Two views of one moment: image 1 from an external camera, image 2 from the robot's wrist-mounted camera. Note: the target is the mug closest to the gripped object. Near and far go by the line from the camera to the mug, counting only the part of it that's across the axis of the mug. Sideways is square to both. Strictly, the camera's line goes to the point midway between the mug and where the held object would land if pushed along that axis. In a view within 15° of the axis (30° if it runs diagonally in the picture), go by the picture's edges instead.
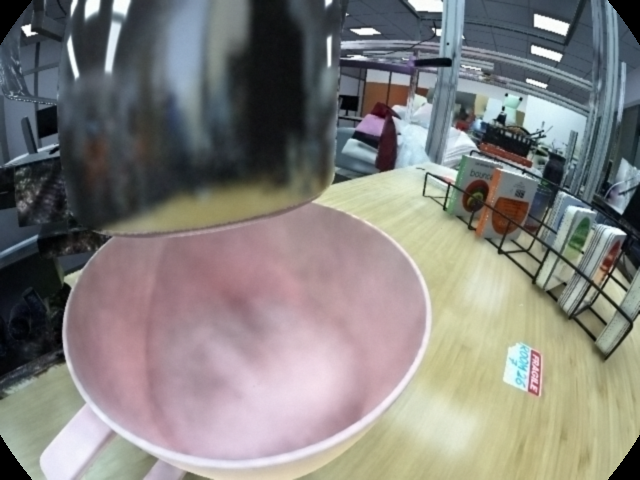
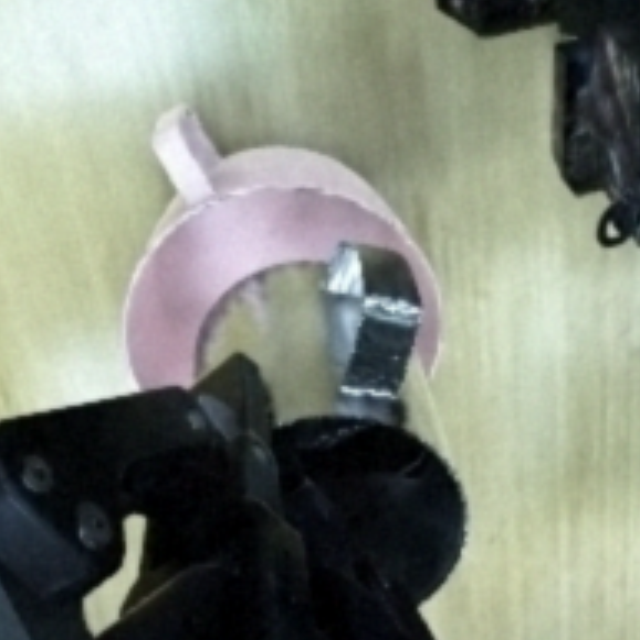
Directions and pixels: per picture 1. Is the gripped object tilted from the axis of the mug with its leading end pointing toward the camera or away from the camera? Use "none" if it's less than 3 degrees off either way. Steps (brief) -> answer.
Leading end at [200, 175]
30 mm back along its center line: [198, 69]
If it were straight, that would be at [199, 69]
The difference has a component of 0.1 px toward the camera
At about 0.5 px/mm, that's 0.1 / 0.5 = 0.2 mm
Its rear end leans asin(0.2 / 30) = 0° that way
Answer: none
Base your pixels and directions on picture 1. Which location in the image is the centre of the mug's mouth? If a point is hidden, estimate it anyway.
[238, 262]
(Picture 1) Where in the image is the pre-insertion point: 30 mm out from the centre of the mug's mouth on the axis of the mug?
[232, 172]
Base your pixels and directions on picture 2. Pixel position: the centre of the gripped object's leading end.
[303, 358]
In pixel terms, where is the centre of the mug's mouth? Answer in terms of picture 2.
[282, 337]
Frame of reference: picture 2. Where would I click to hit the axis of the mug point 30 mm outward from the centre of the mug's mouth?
[286, 379]
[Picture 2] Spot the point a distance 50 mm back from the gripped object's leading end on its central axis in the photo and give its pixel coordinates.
[316, 446]
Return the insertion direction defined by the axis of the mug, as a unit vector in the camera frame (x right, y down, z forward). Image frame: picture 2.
[-0.01, -0.35, 0.94]
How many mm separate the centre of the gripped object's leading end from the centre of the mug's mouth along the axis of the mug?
29.2 mm
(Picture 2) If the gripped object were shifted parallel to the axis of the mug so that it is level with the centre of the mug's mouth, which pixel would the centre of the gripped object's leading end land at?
[297, 319]
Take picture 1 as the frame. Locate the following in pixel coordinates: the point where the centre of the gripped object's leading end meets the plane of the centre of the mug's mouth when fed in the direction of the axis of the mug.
[210, 260]
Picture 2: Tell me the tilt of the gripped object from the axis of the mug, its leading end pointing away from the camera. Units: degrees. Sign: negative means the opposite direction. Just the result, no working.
0
